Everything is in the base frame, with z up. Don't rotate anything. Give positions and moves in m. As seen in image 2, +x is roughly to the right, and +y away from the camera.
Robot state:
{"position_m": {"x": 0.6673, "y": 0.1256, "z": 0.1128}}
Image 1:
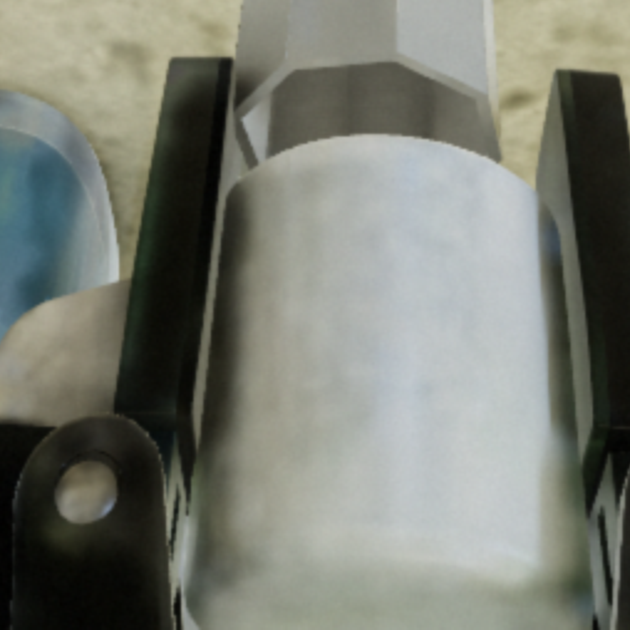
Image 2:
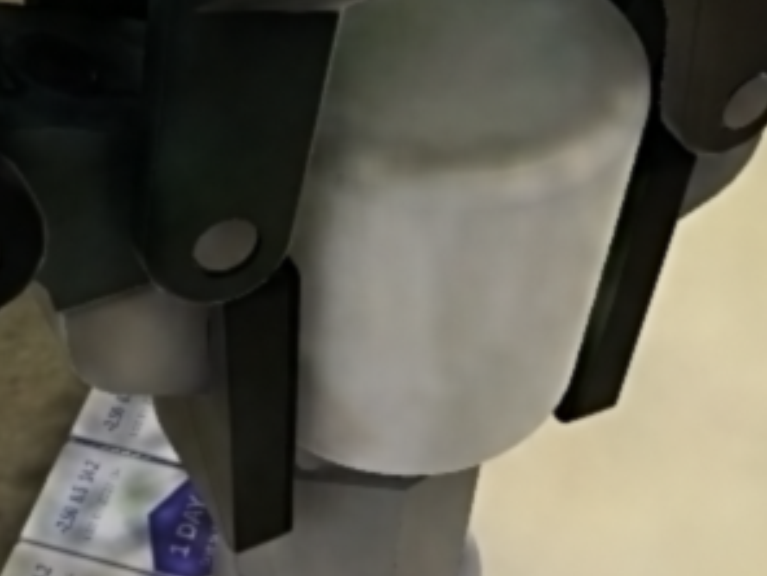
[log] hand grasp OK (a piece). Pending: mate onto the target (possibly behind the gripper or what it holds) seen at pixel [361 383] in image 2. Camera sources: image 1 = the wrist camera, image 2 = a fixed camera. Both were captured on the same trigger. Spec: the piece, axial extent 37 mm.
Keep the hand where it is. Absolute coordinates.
{"x": 0.6673, "y": 0.1256, "z": 0.1128}
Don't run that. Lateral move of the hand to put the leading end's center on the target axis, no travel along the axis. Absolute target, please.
{"x": 0.6632, "y": 0.1272, "z": 0.1128}
